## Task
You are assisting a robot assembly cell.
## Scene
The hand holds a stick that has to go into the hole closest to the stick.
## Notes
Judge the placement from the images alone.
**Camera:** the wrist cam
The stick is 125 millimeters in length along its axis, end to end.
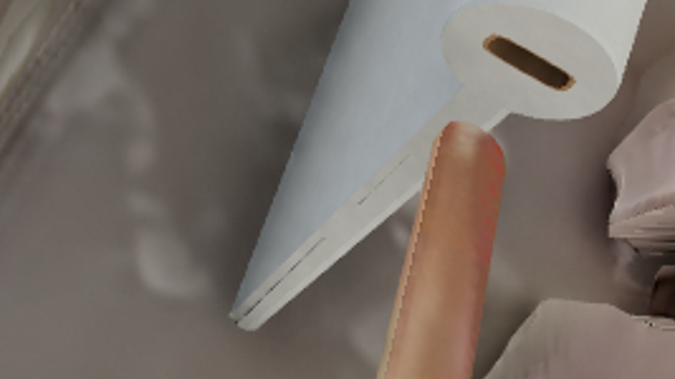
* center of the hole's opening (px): x=528, y=63
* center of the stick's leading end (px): x=473, y=136
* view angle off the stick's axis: 37°
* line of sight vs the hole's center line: 55°
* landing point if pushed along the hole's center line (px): x=496, y=71
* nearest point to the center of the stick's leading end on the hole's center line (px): x=506, y=128

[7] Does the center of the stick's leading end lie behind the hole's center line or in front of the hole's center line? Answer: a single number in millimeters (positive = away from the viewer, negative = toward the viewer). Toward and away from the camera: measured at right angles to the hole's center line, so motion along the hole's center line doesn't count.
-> 3

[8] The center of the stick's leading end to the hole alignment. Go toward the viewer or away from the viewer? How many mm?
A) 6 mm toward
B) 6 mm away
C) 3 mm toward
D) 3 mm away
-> C

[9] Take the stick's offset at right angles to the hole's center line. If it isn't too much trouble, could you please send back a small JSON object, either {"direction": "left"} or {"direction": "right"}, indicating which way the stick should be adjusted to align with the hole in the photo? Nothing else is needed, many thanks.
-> {"direction": "right"}

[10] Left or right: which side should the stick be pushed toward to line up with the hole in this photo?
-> right

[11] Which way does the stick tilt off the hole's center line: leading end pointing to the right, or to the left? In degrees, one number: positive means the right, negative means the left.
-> -5

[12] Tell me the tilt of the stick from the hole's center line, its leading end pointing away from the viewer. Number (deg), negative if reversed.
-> 20

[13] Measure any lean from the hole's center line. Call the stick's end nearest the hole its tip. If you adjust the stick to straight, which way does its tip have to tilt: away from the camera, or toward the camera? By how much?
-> Toward the camera, 20 degrees
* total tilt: 20°
